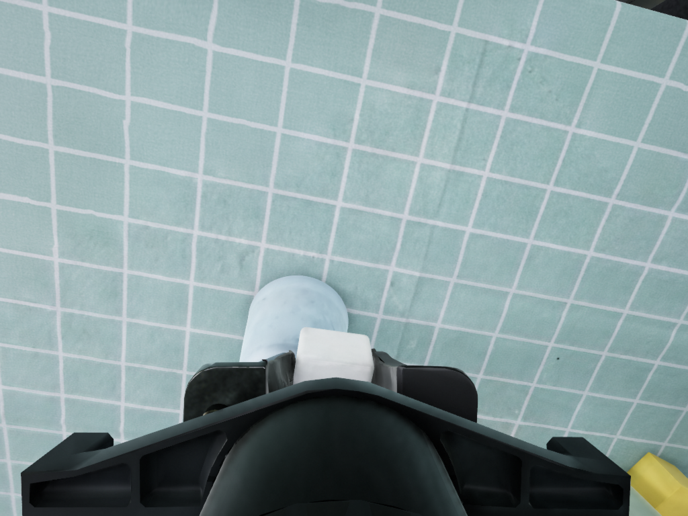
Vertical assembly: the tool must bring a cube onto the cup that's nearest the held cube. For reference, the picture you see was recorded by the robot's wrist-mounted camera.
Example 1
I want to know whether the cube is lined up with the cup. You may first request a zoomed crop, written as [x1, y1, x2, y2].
[150, 136, 530, 516]
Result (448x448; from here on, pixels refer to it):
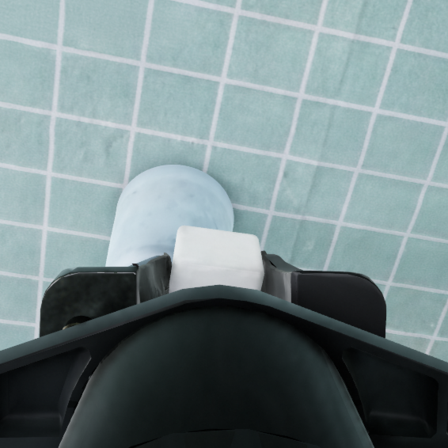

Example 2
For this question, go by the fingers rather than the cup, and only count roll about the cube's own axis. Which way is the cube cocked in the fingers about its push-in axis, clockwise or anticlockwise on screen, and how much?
clockwise, 7.7°

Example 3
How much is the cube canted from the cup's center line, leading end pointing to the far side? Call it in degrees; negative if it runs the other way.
-0.1

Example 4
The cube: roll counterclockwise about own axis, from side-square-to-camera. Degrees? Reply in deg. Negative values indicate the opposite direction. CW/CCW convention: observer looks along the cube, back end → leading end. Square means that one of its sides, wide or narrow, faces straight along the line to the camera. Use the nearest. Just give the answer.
-8.7

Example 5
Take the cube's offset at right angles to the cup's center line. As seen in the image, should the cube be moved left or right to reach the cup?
Left

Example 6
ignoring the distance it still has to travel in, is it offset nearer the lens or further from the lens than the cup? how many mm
nearer the lens, 34 mm

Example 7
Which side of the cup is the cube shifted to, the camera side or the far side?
The camera side, 34 mm.
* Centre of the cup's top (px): (160, 302)
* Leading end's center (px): (212, 262)
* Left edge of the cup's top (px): (102, 298)
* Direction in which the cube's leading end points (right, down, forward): [-0.03, -0.33, 0.94]
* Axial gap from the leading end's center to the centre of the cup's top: 15 mm
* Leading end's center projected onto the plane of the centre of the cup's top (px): (212, 244)
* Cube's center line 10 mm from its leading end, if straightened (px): (212, 277)
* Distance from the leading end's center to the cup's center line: 40 mm
